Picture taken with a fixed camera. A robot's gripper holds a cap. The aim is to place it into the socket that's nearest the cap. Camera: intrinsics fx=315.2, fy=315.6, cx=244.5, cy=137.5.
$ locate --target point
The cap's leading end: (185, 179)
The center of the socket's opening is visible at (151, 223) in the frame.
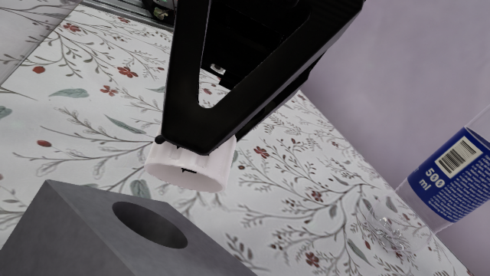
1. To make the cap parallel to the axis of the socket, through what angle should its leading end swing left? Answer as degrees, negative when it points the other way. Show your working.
Leading end at (185, 179)
10 mm back along its center line: (193, 152)
If it were straight, that would be at (200, 153)
The difference has a component of 6.9 px left
At about 2.92 px/mm, that's 6.9 / 2.92 = 2.4 mm
Its back end leans asin(2.4 / 10) = 14° that way, so its leading end points right
So: 14

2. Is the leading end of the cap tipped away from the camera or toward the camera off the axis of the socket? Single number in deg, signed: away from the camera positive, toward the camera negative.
-23

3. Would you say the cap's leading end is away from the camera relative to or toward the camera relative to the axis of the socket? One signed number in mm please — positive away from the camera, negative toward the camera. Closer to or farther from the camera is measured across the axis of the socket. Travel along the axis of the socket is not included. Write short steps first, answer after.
Leading end at (185, 179), socket at (151, 223)
Gap along the axis ≈ 19.5 mm
Pushed straight in, it lands at (154, 229)
Its miss has a component of 3.8 px toward the camera
Scale that way ≈ 0.96 px/mm
Offset = 3.8 / 0.96 = 4.0 mm
So: -4.0

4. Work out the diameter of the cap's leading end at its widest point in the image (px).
85

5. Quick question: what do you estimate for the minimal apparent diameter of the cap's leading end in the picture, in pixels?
20

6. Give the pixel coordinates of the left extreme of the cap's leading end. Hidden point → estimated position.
(143, 167)

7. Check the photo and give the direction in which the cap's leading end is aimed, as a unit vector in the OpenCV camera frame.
[-0.21, 0.89, -0.40]

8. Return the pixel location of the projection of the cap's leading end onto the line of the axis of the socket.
(181, 175)
